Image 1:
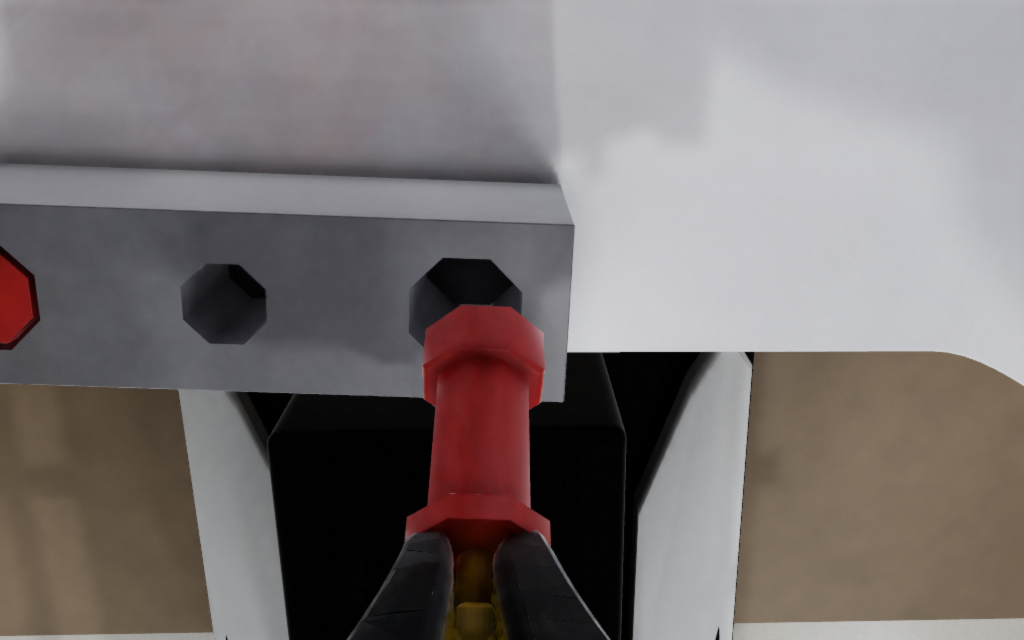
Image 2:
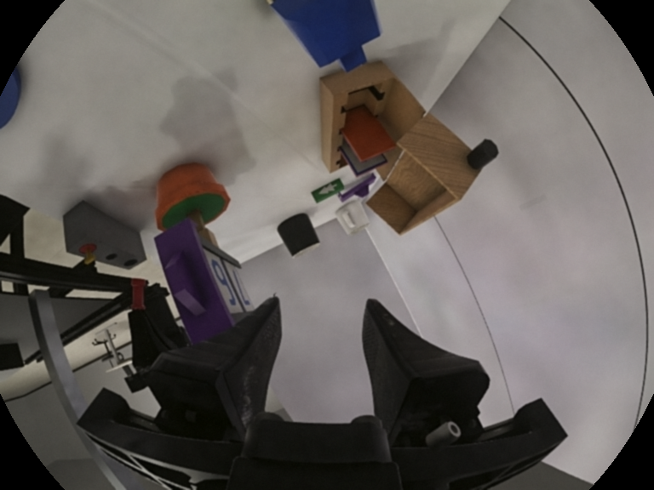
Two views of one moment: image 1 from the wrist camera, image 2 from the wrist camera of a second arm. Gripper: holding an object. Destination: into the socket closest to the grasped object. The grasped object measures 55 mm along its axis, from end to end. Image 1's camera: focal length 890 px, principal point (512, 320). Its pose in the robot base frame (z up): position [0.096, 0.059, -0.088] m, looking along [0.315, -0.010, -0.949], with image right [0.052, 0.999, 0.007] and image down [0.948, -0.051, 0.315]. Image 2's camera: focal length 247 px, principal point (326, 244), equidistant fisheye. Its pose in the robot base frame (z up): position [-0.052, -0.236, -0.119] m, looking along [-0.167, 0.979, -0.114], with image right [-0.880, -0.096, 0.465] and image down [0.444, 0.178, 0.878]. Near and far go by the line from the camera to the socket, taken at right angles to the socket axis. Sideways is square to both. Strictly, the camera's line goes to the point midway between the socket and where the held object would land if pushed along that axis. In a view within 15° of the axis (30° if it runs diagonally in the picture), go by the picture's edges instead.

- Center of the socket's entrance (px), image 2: (130, 262)
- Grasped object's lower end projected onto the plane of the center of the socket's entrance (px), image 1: (487, 300)
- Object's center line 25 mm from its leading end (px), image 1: (480, 467)
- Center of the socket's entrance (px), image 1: (465, 313)
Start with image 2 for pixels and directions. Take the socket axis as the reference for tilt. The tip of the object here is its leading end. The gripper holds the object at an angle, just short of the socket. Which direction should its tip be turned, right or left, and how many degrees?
Left, 22 degrees
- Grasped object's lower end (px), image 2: (138, 278)
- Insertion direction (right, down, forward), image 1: [-0.01, -0.32, 0.95]
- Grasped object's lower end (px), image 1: (484, 343)
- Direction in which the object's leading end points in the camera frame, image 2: [-0.04, -0.98, 0.20]
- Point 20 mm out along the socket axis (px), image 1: (460, 349)
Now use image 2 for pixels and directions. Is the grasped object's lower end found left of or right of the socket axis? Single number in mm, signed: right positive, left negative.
4.3
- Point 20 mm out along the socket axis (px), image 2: (134, 276)
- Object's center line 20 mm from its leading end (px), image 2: (138, 293)
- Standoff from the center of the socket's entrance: 24.1 mm
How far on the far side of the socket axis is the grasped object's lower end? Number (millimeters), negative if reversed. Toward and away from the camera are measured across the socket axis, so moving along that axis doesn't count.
2.3
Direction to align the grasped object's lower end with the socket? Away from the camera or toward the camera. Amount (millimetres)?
Toward, 2.3 mm
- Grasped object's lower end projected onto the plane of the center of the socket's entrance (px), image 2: (133, 262)
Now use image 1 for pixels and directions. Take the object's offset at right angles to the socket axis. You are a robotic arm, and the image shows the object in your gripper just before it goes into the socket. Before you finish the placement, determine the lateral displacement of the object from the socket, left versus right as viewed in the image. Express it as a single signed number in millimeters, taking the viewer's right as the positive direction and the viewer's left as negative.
+3.9 mm
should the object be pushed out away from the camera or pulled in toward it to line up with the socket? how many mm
pushed out away from the camera, 2.9 mm
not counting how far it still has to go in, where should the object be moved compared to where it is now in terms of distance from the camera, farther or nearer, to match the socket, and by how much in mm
farther, 2.9 mm
